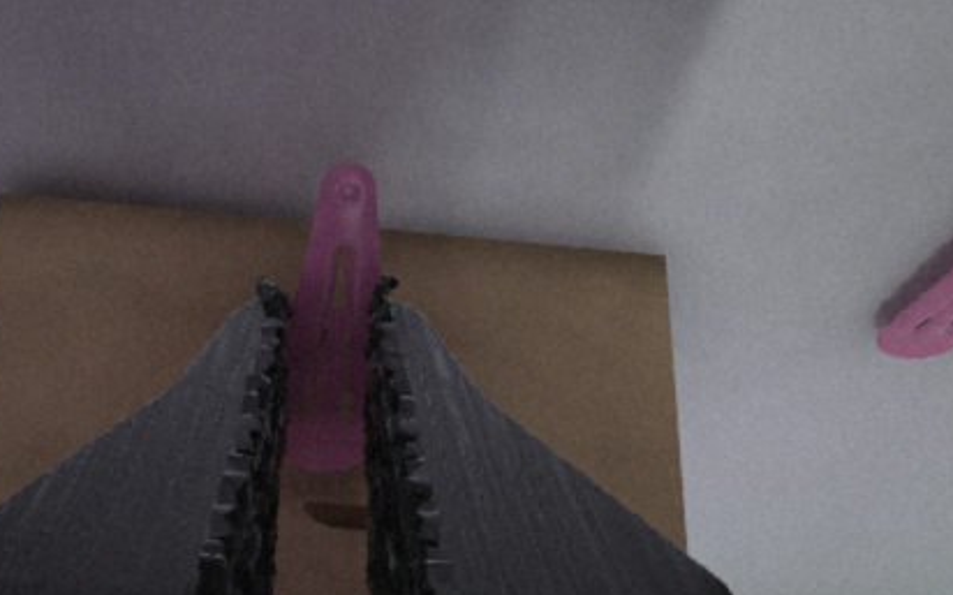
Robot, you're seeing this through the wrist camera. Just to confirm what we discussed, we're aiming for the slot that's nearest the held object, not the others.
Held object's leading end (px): (321, 471)
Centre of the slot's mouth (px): (359, 517)
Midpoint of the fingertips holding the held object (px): (329, 337)
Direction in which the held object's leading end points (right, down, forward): [-0.09, 0.73, 0.68]
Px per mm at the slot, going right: 8.2
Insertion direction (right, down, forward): [-0.15, 0.45, 0.88]
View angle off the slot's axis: 21 deg
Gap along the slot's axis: 5.9 mm
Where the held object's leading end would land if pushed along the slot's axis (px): (315, 488)
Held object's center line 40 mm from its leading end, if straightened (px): (372, 321)
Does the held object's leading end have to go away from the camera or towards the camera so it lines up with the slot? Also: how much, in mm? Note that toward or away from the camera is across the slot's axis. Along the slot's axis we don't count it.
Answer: Towards, 1.5 mm
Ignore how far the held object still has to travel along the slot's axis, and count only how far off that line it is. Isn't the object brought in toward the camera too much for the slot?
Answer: No
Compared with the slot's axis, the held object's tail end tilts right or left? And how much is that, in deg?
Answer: Left, 10 deg
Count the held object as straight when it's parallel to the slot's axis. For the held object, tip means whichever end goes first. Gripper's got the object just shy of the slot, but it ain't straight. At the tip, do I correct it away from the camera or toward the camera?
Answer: Away
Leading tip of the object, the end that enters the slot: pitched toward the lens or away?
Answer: Toward the lens
